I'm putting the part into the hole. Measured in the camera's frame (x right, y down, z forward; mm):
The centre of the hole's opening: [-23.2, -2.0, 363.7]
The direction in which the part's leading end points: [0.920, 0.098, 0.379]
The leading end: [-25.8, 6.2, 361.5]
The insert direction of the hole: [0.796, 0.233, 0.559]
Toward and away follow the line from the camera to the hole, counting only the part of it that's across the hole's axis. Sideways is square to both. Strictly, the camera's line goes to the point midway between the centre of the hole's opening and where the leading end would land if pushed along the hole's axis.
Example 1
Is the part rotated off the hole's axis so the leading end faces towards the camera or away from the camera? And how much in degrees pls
Towards, 12°
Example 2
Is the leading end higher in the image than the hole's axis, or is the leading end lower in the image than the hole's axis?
Lower
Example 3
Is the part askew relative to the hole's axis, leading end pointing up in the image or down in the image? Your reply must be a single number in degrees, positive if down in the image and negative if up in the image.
-9
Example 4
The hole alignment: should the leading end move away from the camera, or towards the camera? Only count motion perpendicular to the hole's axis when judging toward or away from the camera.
Away
